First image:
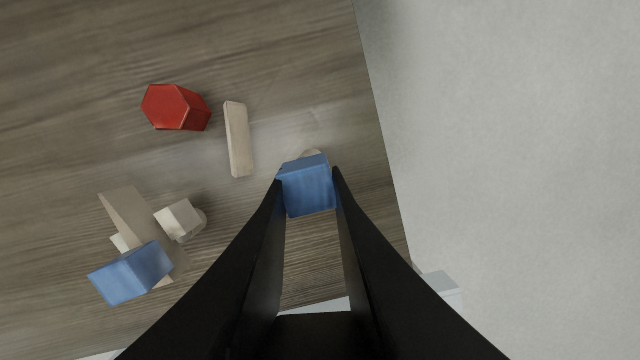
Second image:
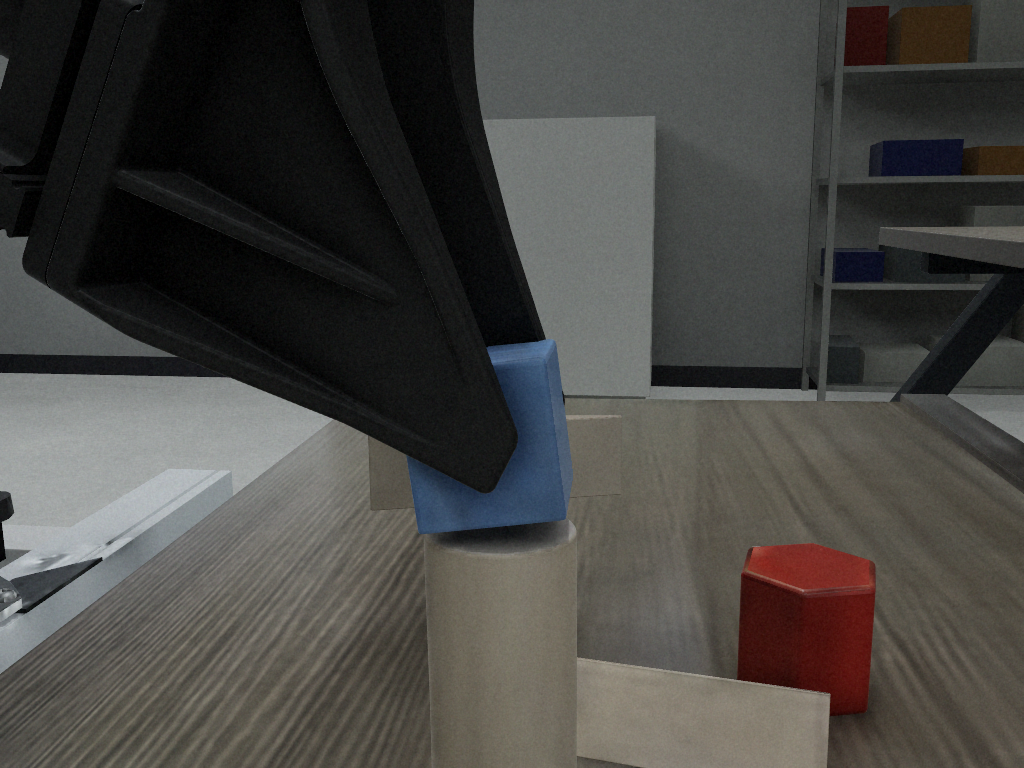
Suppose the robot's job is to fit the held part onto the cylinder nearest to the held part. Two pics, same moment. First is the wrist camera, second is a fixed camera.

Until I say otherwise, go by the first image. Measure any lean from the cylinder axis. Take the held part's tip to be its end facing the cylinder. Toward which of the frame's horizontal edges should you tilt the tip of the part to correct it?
Toward the bottom edge
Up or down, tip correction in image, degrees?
Down 7°
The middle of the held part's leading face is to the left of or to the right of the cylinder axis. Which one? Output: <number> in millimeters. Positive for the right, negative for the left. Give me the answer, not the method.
-0.7
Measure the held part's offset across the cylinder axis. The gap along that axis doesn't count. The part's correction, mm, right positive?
0.7 mm
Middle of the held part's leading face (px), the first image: (308, 176)
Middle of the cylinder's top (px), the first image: (310, 175)
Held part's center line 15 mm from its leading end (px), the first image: (308, 183)
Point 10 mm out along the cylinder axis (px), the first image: (309, 177)
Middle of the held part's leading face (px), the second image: (501, 504)
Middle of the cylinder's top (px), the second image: (500, 526)
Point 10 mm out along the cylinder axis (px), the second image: (500, 476)
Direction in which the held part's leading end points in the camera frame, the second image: [0.13, 0.98, 0.15]
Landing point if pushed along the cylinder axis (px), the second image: (501, 524)
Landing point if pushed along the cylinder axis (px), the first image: (309, 175)
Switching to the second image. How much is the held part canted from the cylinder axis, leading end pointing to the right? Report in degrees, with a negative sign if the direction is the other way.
7
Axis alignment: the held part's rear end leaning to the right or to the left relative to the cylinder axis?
Left
